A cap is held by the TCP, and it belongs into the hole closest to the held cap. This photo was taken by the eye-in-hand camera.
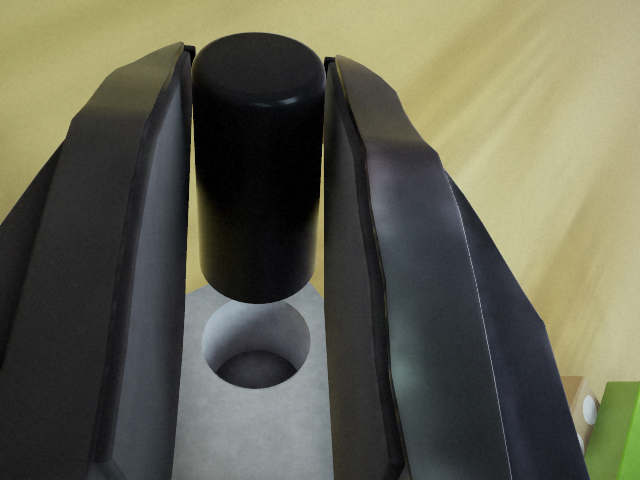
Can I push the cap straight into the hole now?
Not yet. Shift the cap 1.9 mm nearer to the camera. Then push it straight in.
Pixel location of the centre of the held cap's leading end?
(258, 258)
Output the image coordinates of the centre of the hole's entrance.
(256, 339)
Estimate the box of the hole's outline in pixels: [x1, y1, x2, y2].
[201, 295, 310, 388]
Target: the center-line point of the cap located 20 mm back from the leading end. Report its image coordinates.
(259, 144)
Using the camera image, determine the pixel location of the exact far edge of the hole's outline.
(256, 294)
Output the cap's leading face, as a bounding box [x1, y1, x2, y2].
[199, 216, 316, 305]
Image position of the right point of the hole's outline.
(310, 338)
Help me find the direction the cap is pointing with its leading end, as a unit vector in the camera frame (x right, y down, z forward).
[-0.08, 0.67, 0.73]
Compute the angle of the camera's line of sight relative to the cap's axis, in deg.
41
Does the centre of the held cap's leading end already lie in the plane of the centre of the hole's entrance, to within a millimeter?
No
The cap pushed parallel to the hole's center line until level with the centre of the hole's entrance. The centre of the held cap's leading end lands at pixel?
(258, 328)
